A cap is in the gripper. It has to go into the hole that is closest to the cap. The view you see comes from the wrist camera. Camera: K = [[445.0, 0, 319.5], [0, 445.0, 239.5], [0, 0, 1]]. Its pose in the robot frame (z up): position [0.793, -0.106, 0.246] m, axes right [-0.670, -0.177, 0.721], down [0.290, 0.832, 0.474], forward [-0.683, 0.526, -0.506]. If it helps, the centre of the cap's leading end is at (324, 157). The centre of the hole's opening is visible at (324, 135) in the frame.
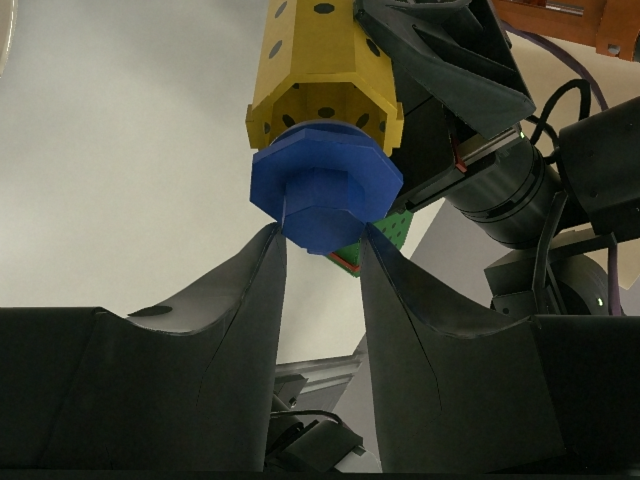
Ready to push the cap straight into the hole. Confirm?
No. Tilt the cap's back end 5° closer to the camera, pivoting on its leading end. Move the cap 5.0 mm closer to the camera. Then guide it straight in.
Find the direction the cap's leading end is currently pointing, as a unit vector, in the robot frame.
[-0.62, -0.44, -0.65]
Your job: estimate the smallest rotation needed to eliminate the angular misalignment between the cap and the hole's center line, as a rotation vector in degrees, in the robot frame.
[3, 0, -3]
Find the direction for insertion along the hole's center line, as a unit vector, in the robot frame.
[-0.64, -0.37, -0.67]
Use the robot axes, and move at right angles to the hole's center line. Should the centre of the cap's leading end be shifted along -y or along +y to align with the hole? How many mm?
4.6 mm -y
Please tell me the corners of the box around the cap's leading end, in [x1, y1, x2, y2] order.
[270, 116, 378, 190]
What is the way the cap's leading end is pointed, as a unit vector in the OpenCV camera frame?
[0.02, -0.86, 0.52]
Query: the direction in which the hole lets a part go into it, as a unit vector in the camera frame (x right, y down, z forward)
[0.02, -0.81, 0.58]
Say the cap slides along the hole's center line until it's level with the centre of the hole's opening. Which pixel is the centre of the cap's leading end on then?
(324, 146)
